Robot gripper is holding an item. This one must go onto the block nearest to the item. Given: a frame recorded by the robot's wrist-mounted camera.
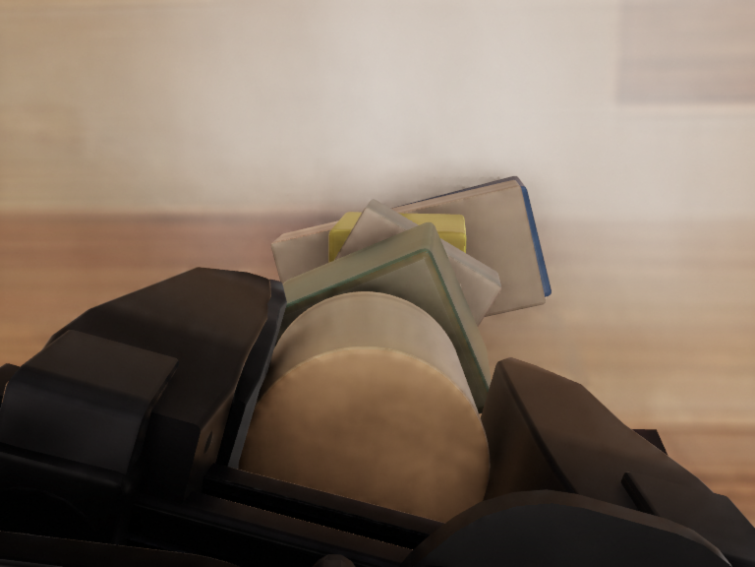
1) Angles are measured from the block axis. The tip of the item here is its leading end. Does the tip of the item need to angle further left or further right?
Further right

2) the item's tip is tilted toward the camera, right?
no

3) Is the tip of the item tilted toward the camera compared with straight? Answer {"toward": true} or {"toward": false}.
{"toward": false}

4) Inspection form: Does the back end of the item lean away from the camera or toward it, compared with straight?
The back end leans 2° toward the camera.
